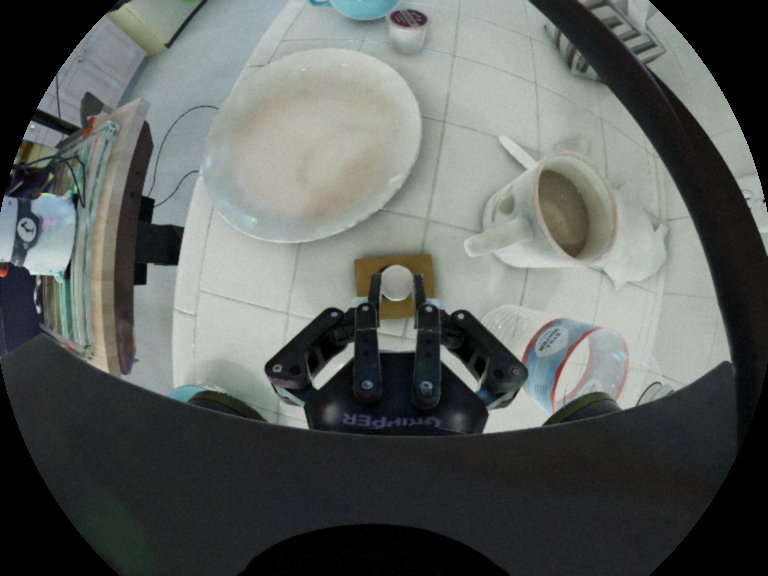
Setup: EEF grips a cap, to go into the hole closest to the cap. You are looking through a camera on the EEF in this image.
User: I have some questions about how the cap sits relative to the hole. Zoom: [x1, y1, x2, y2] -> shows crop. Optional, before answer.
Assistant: [330, 230, 430, 330]
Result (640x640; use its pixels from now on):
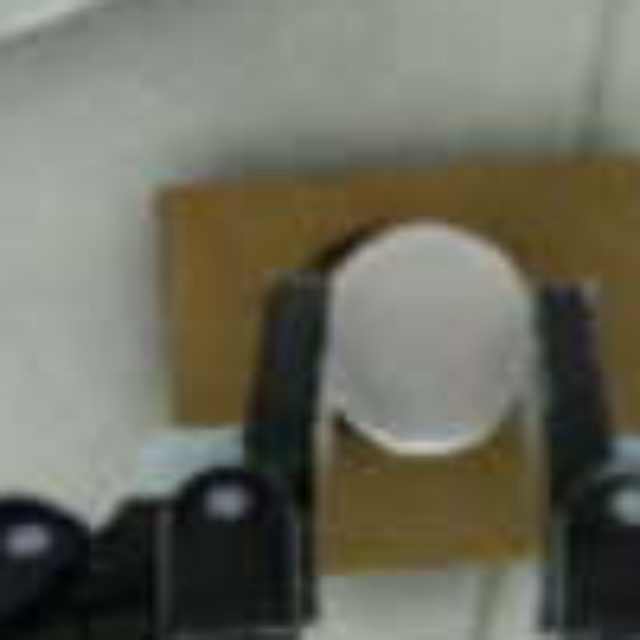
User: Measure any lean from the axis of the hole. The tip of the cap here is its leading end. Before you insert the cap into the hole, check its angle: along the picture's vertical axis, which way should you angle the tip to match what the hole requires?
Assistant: Up
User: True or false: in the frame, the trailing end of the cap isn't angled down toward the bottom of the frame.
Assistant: True
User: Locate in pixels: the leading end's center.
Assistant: (424, 345)
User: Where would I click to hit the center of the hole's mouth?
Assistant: (398, 335)
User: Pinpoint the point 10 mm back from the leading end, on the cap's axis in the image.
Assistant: (426, 336)
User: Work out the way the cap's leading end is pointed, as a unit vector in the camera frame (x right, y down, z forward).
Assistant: [0.02, 0.08, 1.00]
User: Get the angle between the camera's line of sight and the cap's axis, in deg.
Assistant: 6 degrees
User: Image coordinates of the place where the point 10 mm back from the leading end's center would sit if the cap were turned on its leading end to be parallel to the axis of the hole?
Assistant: (429, 348)
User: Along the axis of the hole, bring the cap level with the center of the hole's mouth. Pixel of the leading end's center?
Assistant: (414, 338)
